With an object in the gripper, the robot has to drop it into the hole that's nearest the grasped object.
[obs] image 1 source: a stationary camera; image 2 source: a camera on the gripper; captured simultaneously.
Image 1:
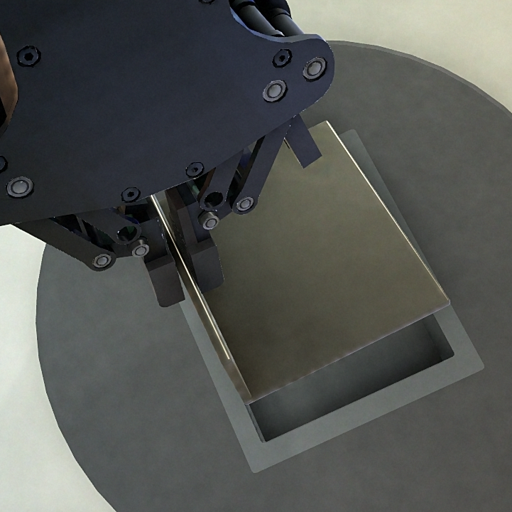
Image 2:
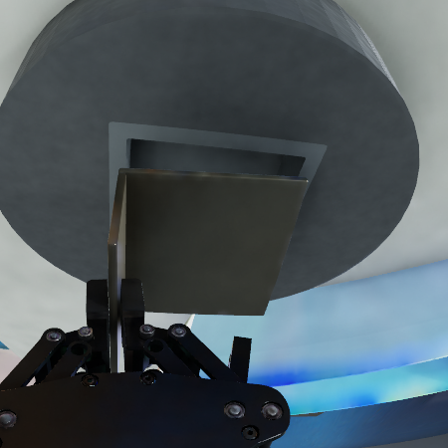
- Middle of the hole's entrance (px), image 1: [306, 292]
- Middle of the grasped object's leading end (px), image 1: [290, 253]
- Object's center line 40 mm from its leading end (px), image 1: [276, 189]
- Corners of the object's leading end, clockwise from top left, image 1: [152, 208], [327, 123], [451, 305], [245, 406]
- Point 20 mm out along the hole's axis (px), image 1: [305, 280]
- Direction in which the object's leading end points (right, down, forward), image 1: [0.19, 0.44, 0.88]
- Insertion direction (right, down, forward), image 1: [0.13, 0.24, 0.96]
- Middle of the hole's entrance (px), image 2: [203, 211]
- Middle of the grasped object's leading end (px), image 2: [203, 250]
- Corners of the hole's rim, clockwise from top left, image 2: [126, 138], [306, 157], [256, 264], [122, 251]
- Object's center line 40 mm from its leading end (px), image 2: [208, 329]
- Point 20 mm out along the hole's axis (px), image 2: [202, 247]
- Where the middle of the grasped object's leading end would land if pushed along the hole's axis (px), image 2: [203, 199]
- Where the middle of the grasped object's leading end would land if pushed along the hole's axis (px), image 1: [292, 271]
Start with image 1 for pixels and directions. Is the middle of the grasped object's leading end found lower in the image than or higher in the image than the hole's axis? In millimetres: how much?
Higher, 7.9 mm
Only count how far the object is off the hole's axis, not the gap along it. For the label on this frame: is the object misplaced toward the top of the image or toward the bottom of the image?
Top
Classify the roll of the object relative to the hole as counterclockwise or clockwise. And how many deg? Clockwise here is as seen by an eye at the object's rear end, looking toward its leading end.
Counterclockwise, 2°
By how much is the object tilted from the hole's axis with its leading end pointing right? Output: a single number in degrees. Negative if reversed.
3
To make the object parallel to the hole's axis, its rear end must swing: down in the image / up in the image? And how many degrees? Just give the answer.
Down, 12°
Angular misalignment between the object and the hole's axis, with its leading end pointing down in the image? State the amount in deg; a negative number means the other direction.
12
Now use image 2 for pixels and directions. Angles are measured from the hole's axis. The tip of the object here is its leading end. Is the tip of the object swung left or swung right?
It's swung left.
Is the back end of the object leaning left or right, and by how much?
Right, 4°
